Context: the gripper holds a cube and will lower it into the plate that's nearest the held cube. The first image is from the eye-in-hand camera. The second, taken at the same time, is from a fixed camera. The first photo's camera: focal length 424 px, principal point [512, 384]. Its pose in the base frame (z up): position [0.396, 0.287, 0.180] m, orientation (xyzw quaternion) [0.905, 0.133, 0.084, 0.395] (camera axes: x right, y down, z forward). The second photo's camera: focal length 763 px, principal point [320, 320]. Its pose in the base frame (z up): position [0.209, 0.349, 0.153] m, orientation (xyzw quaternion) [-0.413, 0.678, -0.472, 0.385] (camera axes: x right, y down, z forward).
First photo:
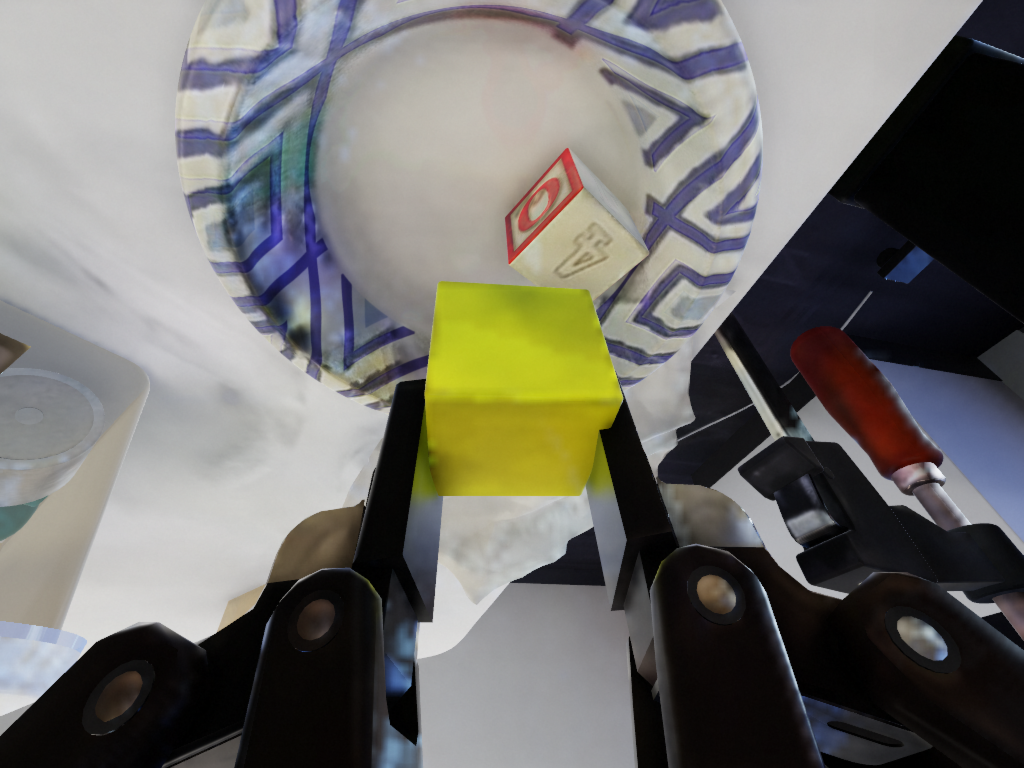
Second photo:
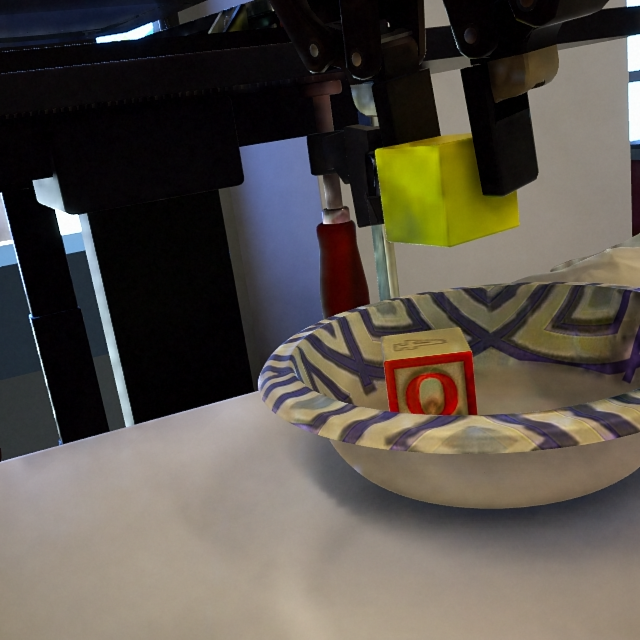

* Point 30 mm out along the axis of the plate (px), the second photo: [480, 249]
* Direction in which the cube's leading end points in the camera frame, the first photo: [-0.06, -0.72, 0.69]
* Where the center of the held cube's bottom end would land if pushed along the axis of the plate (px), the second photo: [461, 343]

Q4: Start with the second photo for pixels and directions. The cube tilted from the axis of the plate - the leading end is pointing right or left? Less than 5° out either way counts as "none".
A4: none
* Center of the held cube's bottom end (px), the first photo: [508, 341]
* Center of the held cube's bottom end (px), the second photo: [452, 234]

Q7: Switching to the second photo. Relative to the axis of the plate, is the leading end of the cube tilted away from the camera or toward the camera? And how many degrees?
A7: 0°
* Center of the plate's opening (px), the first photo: [484, 275]
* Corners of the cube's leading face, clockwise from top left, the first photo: [437, 278], [590, 287], [561, 389], [440, 386]
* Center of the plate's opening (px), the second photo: [487, 340]
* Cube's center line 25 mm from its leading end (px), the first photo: [515, 433]

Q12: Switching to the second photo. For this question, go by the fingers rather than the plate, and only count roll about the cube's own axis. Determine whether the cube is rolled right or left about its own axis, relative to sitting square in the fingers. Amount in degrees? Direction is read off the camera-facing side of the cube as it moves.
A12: Left, 8°
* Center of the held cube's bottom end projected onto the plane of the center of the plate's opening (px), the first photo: [502, 254]
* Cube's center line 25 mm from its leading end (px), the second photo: [443, 154]
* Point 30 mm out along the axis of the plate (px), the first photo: [484, 345]
